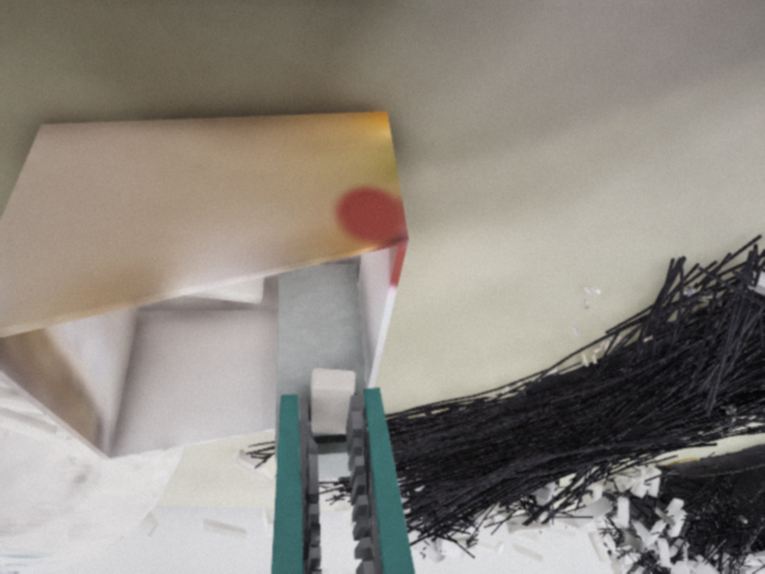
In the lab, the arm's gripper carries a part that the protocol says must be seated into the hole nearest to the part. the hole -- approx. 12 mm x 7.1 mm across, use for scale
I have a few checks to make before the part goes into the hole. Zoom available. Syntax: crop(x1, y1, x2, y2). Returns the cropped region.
crop(260, 360, 380, 480)
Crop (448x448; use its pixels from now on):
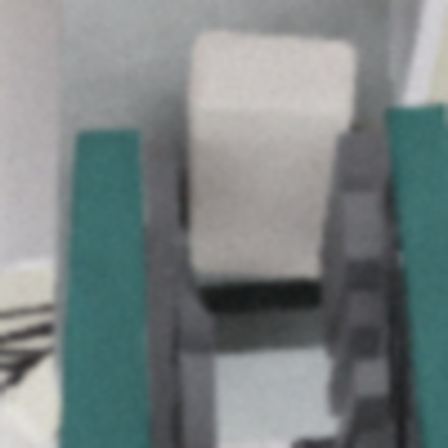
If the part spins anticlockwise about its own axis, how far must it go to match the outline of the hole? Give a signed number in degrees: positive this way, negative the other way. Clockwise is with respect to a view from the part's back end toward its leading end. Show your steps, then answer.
Across its leading end, its midline runs from (194,239) to (328,246)
Matched to the hole, that would run from (193,246) to (328,239)
So it's rolled about 7° clockwise
Answer: +7
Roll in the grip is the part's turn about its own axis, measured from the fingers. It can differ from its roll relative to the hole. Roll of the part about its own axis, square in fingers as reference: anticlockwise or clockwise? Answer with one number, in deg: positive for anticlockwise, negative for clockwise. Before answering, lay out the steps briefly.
Across its leading end, its midline runs from (194,239) to (328,246)
Square in the fingers, that would run from (193,248) to (328,237)
So it's rolled about 8° clockwise
Answer: -8
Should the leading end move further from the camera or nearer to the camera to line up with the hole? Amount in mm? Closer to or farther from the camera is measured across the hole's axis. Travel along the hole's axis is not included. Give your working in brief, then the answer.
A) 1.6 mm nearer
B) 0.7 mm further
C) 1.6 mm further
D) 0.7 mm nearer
Leading end at (261,243), hole at (260,265)
Gap along the axis ≈ 0.7 mm
Pushed straight in, it lands at (261,246)
Its miss has a component of 19.9 px further from the camera
Scale that way ≈ 12.63 px/mm
Offset = 19.9 / 12.63 = 1.6 mm
Answer: A
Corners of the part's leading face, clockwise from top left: (197,204), (330,212), (326,282), (190,274)
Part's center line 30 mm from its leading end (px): (273,85)
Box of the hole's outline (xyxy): [182, 217, 339, 316]
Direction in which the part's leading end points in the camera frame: [-0.11, 0.57, 0.82]
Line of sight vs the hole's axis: 18 degrees
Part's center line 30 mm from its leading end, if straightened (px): (265,91)
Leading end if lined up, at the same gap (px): (260,262)
